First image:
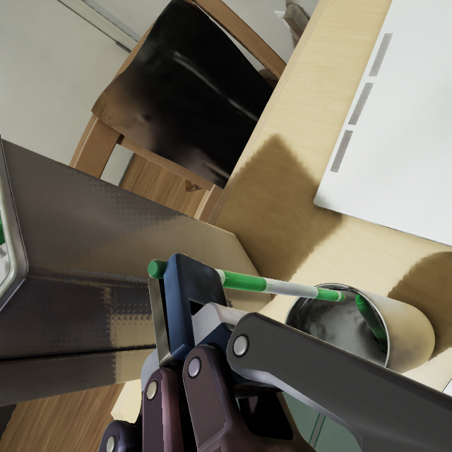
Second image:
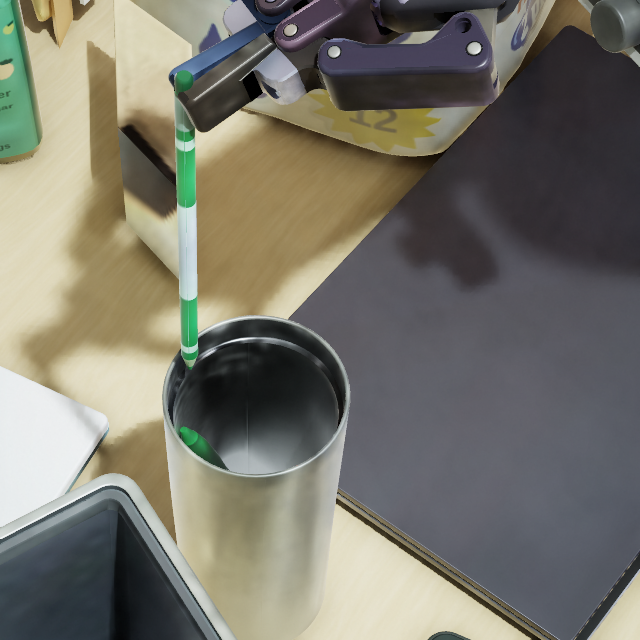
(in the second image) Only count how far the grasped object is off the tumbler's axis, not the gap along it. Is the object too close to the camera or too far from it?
Too far
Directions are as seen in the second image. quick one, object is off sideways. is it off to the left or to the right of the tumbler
to the left
